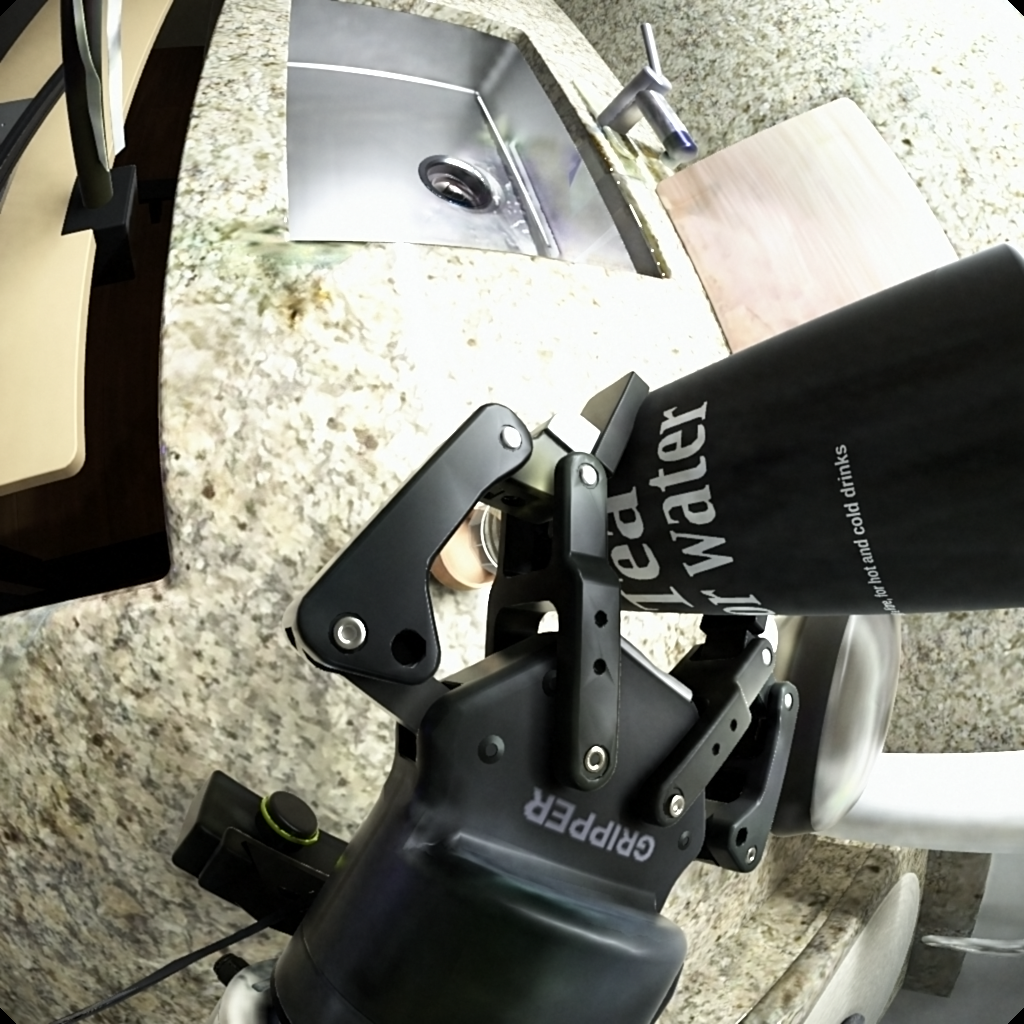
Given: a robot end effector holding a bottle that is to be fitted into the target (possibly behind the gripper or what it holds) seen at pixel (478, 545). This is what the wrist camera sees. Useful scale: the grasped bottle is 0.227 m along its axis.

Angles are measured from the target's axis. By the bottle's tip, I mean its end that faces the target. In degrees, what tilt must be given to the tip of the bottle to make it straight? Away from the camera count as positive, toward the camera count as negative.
-3°
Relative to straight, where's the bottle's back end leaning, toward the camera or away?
It's leaning toward the camera.
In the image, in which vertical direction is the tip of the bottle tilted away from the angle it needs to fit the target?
Up
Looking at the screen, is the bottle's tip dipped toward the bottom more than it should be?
No
